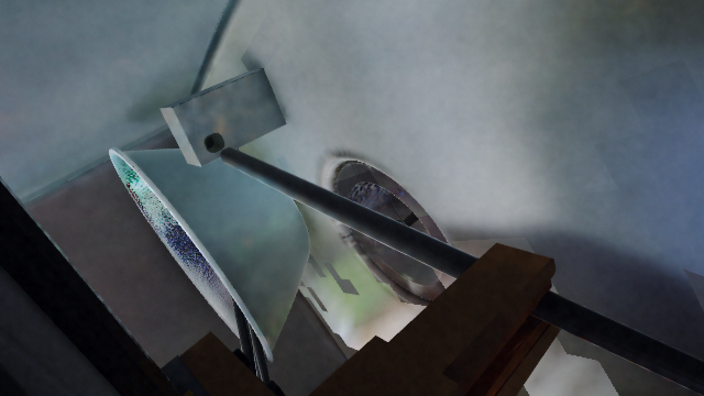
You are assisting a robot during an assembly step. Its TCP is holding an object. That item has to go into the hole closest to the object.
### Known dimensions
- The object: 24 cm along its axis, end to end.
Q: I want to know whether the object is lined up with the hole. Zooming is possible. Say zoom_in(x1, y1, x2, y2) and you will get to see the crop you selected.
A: zoom_in(150, 80, 270, 200)
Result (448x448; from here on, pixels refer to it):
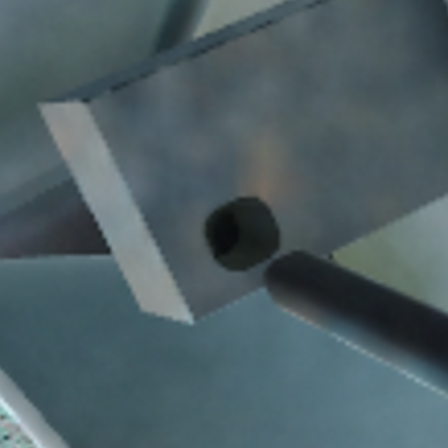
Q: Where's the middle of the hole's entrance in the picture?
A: [242, 233]
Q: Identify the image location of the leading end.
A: [291, 277]
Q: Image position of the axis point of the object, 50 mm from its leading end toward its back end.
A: [441, 348]
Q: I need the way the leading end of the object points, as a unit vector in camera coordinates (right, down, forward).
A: [-0.56, -0.24, 0.79]
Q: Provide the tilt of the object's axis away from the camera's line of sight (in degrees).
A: 22.1°
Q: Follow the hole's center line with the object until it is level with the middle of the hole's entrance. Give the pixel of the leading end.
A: [226, 267]
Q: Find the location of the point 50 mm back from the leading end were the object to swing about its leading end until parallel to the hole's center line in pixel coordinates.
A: [442, 302]
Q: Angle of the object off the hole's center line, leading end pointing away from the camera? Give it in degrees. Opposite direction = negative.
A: -0.9
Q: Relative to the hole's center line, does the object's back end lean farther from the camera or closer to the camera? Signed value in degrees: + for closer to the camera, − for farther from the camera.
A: -0.9
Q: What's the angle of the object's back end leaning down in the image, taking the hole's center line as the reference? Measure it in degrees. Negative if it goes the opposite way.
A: 6.2
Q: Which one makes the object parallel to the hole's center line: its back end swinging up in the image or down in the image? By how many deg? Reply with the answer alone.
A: up, 6.2°
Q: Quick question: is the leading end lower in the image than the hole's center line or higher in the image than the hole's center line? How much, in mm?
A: lower, 5 mm
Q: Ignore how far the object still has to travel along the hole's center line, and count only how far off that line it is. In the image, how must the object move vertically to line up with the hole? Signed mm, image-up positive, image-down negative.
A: +5 mm
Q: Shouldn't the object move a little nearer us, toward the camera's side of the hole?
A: No
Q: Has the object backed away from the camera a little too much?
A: No
